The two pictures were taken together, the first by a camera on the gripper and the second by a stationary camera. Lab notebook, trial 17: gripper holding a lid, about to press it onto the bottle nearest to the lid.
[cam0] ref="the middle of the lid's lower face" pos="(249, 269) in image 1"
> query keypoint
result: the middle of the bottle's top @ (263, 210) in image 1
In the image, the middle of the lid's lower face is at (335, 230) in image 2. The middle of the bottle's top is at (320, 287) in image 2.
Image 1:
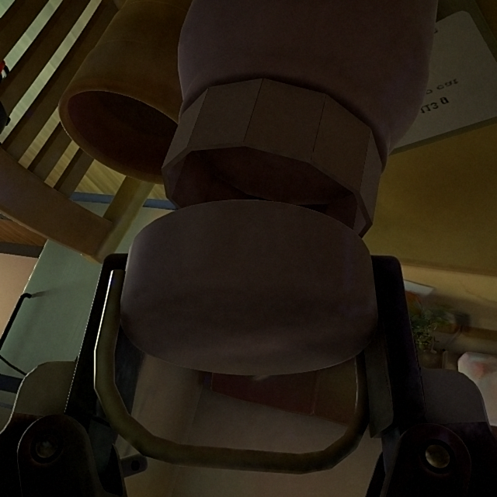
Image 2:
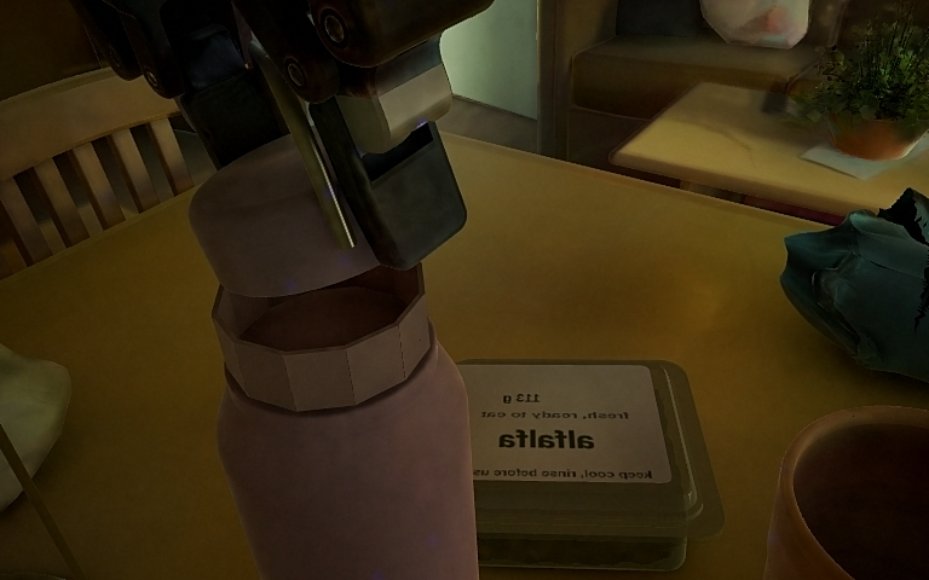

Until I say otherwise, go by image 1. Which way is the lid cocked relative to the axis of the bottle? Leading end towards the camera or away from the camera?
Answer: away
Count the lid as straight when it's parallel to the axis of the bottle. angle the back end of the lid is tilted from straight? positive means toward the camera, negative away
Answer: +8°
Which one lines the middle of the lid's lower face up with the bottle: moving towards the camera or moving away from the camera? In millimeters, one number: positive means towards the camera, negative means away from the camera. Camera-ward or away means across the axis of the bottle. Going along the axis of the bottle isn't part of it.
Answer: 6.7
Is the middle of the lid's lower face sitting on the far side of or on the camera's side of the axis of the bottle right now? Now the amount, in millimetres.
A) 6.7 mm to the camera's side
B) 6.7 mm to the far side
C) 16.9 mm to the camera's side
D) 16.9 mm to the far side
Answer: B
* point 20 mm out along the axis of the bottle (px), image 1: (243, 283)
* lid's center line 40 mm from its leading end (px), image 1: (243, 439)
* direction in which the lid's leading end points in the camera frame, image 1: [0.03, -0.86, 0.51]
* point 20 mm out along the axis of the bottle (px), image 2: (307, 217)
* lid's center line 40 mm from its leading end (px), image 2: (269, 71)
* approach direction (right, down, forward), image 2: [0.05, 0.82, 0.57]
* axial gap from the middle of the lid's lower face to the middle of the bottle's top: 13.7 mm
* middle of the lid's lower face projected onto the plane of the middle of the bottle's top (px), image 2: (343, 277)
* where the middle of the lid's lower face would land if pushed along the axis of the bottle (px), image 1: (262, 222)
